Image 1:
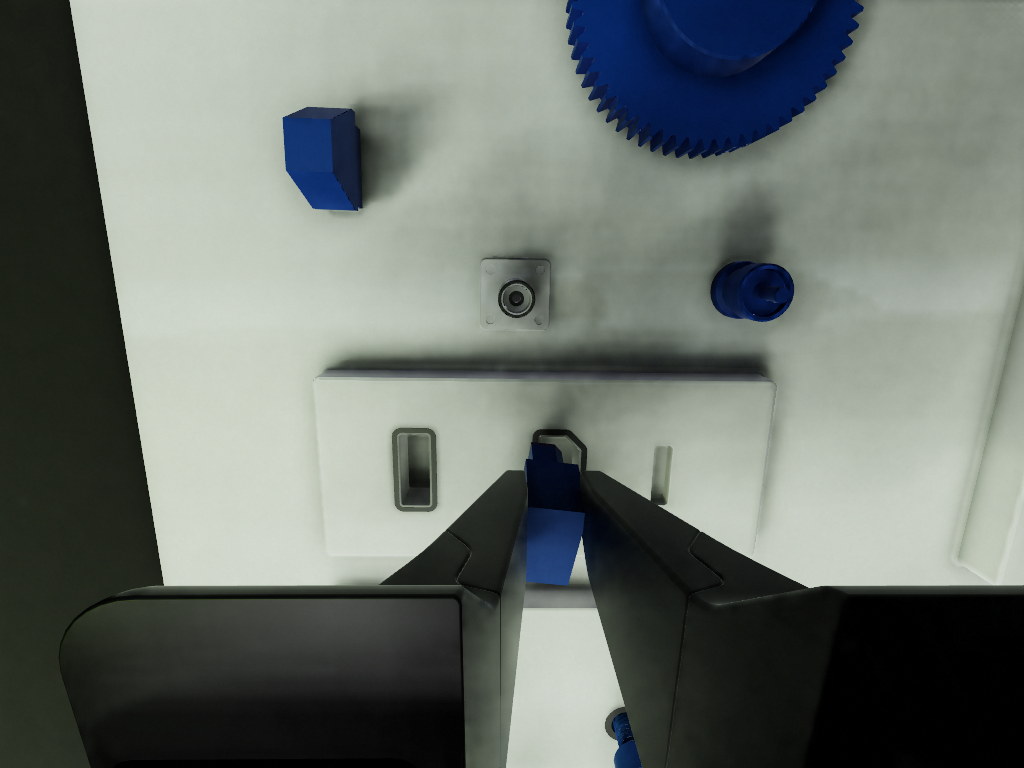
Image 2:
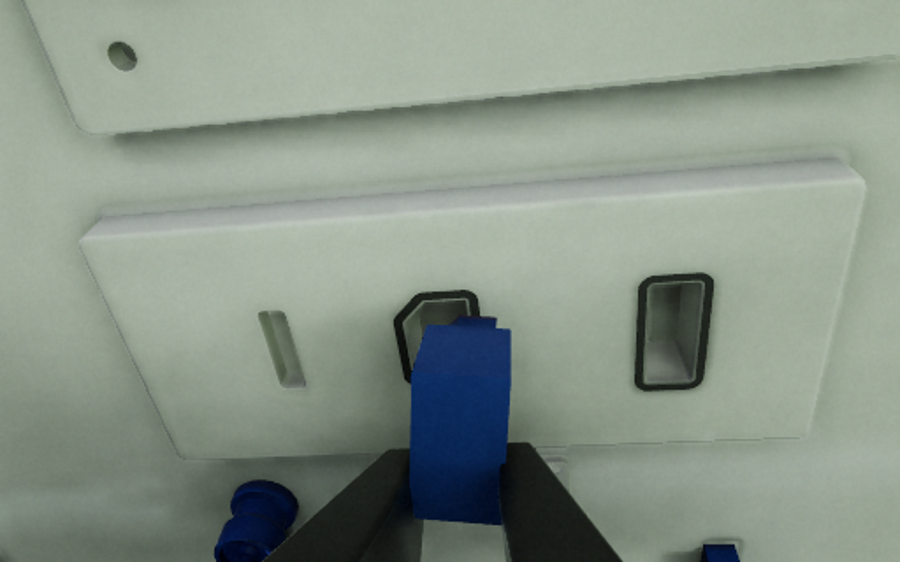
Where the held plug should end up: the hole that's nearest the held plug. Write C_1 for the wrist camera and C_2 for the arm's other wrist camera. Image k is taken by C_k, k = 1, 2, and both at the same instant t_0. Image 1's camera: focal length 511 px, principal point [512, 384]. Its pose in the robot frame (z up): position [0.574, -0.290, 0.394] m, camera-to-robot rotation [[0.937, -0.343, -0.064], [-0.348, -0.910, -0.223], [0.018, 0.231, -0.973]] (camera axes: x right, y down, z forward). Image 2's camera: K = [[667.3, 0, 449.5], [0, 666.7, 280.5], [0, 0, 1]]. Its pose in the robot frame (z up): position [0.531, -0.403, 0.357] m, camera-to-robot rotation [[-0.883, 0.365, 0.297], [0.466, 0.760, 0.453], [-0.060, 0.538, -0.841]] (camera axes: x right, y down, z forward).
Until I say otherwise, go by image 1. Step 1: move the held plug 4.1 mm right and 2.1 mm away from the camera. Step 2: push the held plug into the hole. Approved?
Not yet. Swing the held plug's tail end 4° right and 14° toward the camera, pivoting on its leading end. Then make that move, and push it straight in.
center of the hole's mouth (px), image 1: [557, 470]
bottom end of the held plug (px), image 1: [541, 470]
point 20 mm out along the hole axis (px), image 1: [567, 506]
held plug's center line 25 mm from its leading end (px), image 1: [548, 544]
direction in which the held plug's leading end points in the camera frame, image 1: [-0.01, -0.47, 0.88]
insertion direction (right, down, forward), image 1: [-0.02, -0.23, 0.97]
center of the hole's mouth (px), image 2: [442, 349]
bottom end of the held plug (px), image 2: [469, 363]
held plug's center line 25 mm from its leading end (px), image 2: [458, 446]
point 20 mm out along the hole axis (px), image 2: [432, 438]
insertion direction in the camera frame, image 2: [0.06, -0.54, 0.84]
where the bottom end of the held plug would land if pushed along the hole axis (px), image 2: [470, 353]
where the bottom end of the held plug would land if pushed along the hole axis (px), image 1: [540, 466]
